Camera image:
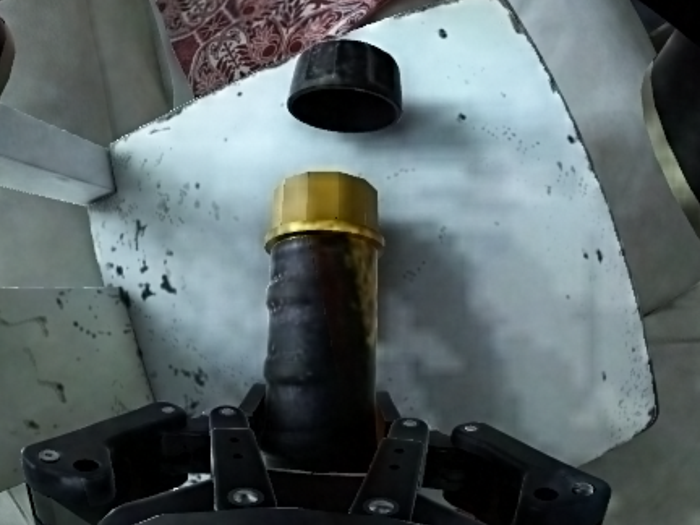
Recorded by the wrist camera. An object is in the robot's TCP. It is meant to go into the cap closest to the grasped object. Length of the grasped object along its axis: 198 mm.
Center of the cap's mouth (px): [344, 112]
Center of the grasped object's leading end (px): [326, 196]
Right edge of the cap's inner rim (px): [396, 117]
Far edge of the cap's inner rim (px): [341, 131]
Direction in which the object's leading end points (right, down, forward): [0.02, -0.90, 0.43]
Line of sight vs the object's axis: 64 deg
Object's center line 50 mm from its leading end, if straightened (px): [316, 309]
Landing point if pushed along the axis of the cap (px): [332, 118]
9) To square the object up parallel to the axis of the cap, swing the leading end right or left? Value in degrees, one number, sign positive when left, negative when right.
-4
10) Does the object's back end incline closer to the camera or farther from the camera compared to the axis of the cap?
Closer
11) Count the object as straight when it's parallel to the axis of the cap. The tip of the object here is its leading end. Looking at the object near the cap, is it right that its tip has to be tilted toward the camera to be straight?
Yes
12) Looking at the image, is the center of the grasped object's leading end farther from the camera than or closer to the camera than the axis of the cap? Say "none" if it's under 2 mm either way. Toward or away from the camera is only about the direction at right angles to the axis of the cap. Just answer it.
Farther
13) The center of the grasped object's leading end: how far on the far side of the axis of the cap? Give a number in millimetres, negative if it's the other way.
8.6
